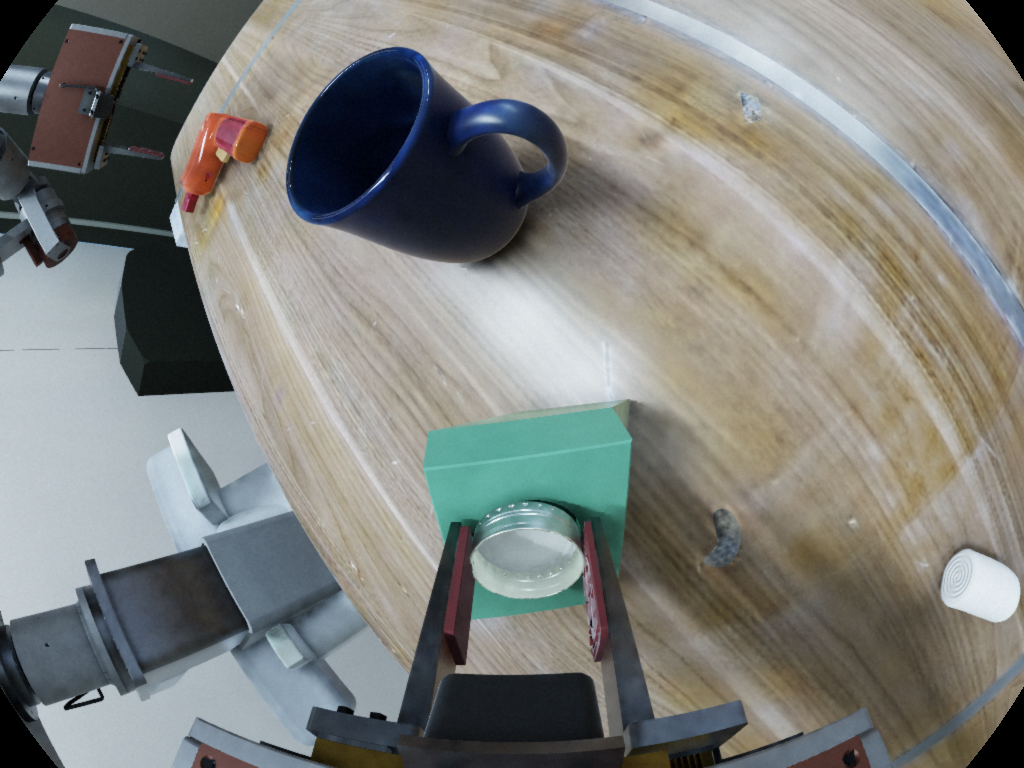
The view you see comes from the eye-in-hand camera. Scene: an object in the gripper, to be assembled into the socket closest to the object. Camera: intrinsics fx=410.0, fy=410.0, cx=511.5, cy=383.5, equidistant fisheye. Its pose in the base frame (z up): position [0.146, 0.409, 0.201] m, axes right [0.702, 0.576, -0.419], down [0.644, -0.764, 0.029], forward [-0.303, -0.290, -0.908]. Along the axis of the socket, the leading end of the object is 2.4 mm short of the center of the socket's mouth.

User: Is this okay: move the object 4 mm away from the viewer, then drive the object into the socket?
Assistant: Not yet. Swing the object's rear end 6.7° to the right, pivoting on its leading end. Then make that move, and guide it straight in.

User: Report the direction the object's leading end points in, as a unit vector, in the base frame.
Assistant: [-0.54, 0.08, -0.84]

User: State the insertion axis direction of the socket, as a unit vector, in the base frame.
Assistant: [-0.61, 0.00, -0.79]

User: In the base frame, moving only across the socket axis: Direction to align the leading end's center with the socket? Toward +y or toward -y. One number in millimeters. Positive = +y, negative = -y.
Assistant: -3

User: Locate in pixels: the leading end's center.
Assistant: (526, 538)

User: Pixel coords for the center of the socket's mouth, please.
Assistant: (526, 541)

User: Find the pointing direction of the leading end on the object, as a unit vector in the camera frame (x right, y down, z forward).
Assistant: [0.02, -0.43, 0.90]

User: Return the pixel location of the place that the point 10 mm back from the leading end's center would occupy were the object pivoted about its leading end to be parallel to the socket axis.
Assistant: (530, 559)

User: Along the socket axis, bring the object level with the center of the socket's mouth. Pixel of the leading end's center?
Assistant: (525, 534)
